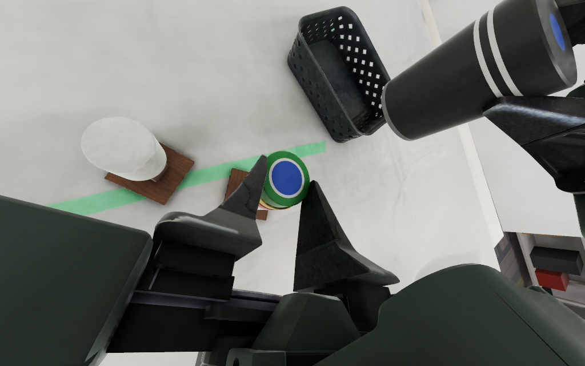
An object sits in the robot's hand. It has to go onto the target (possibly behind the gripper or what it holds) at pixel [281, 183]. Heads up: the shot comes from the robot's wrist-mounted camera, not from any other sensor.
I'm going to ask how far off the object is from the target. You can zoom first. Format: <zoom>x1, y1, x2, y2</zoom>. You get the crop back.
<zoom>200, 120, 320, 240</zoom>
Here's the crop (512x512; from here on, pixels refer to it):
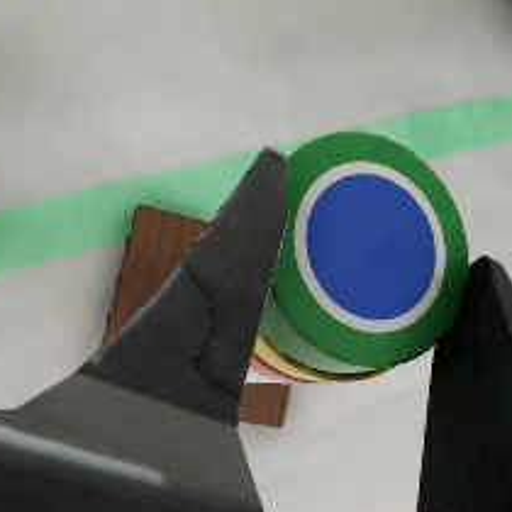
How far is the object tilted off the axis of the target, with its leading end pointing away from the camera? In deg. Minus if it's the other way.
-7
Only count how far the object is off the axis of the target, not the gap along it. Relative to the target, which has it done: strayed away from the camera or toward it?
toward
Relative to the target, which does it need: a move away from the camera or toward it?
away
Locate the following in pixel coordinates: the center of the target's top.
[347, 271]
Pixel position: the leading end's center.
[338, 260]
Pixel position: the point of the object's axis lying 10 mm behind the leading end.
[365, 249]
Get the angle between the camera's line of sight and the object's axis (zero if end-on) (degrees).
30
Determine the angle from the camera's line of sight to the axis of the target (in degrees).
23
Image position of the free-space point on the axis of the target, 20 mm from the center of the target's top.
[392, 256]
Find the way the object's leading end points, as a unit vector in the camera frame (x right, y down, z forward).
[-0.52, 0.18, 0.84]
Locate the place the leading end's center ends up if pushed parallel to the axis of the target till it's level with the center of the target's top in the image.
[332, 262]
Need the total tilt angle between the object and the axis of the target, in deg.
7
